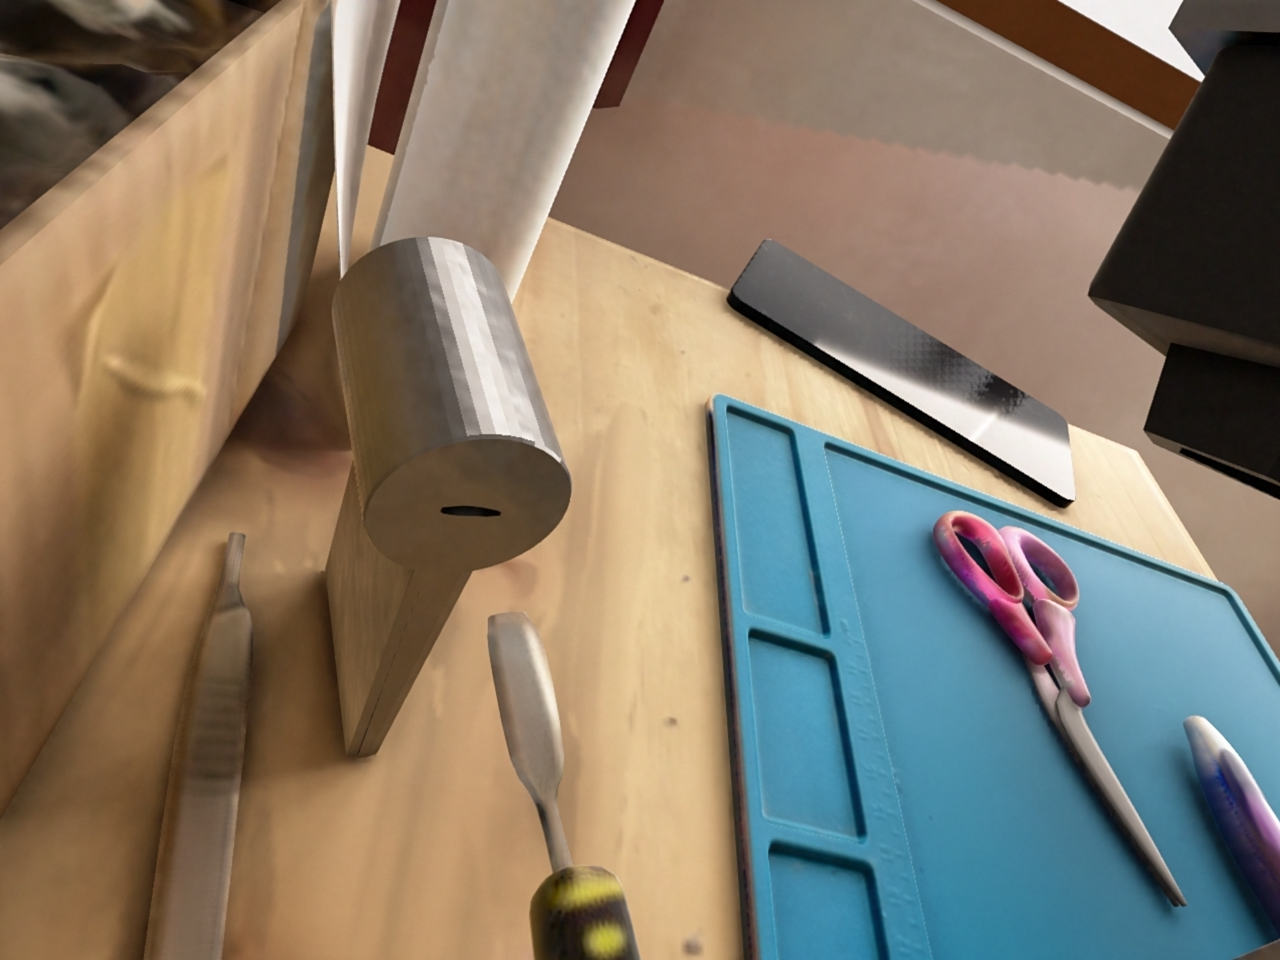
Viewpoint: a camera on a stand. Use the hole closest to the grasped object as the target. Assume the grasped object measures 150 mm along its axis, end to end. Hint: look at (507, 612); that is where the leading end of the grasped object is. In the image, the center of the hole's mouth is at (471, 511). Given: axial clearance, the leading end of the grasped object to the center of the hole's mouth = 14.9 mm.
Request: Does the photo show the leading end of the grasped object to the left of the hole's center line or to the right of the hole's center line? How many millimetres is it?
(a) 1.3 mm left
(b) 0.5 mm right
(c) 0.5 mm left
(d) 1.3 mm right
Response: d

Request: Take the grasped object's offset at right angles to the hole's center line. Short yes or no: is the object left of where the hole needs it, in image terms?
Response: No

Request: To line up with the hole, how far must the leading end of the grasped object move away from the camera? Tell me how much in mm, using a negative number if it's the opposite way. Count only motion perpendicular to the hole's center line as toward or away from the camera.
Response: -4.7

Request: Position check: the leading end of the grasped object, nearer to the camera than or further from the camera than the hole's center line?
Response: Further
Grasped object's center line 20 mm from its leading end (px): (540, 747)
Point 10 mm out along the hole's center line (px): (485, 567)
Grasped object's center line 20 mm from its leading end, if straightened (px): (541, 747)
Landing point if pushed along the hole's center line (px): (486, 528)
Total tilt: 0°
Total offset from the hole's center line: 4.9 mm
